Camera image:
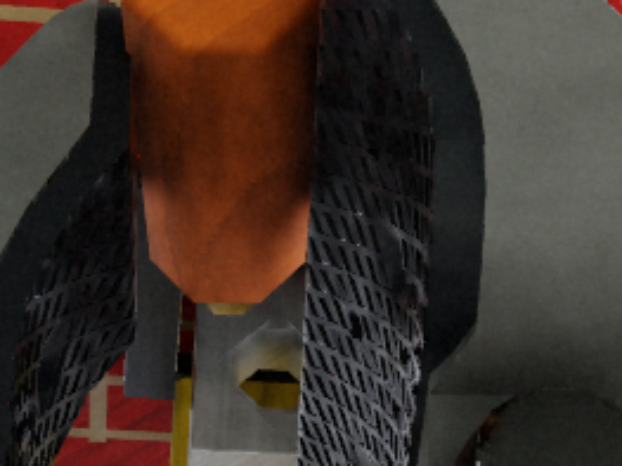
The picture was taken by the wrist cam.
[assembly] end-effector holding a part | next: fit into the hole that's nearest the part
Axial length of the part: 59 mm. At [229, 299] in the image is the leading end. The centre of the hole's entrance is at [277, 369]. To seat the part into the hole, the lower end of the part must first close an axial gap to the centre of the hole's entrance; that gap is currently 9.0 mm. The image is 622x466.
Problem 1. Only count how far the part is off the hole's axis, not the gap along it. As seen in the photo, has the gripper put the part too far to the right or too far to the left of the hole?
It has put it too far to the left.
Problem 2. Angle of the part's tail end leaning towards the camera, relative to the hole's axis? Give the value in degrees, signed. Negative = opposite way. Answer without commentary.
13
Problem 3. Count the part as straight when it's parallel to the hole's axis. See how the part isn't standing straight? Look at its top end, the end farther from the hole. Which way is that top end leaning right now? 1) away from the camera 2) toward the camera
2
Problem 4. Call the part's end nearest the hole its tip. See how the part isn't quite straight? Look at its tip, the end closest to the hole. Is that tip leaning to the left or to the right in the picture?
Right
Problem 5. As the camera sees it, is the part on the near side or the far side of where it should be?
the far side
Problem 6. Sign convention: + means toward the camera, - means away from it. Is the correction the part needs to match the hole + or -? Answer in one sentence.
The correction is +.
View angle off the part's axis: 21 degrees
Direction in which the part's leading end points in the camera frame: [-0.03, 0.51, 0.86]
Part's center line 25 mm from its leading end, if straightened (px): [248, 129]
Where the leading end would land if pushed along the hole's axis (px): [224, 351]
